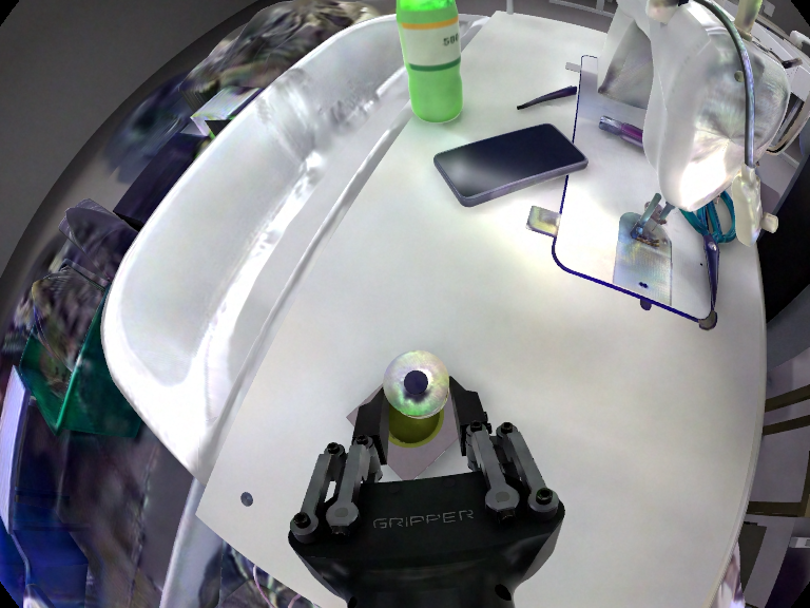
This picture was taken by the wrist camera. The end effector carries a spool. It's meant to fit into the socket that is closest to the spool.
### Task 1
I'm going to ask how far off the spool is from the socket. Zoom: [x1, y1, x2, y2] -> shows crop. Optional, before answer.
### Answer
[320, 300, 500, 480]
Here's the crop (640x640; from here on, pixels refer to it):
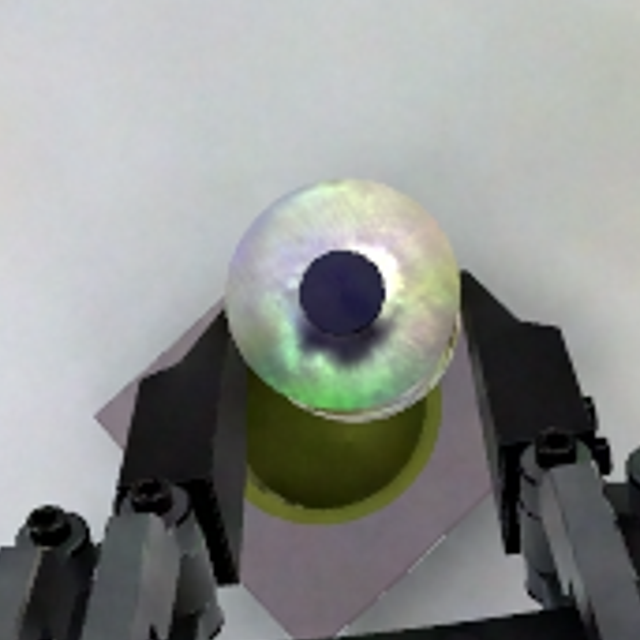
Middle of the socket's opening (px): [320, 406]
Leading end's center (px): [356, 319]
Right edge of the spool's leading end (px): [460, 315]
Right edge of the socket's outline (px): [426, 403]
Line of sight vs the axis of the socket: 9°
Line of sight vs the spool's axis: 10°
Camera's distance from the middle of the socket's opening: 24.2 cm
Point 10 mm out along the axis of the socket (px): [313, 401]
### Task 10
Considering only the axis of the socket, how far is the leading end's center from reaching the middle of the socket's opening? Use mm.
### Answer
Hard to tell from nearly end-on: roughly 13 to 39 mm. A look from the side would settle it.
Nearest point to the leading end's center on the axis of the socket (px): [302, 392]
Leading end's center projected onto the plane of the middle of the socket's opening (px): [368, 339]
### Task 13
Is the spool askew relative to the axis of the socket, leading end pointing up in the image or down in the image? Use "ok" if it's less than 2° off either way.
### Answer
ok
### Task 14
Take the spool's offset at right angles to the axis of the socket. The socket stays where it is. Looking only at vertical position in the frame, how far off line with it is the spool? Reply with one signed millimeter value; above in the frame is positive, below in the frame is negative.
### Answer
+13.3 mm
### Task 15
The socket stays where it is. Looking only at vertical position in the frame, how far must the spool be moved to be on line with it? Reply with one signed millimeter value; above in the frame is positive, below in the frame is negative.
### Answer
-13.3 mm
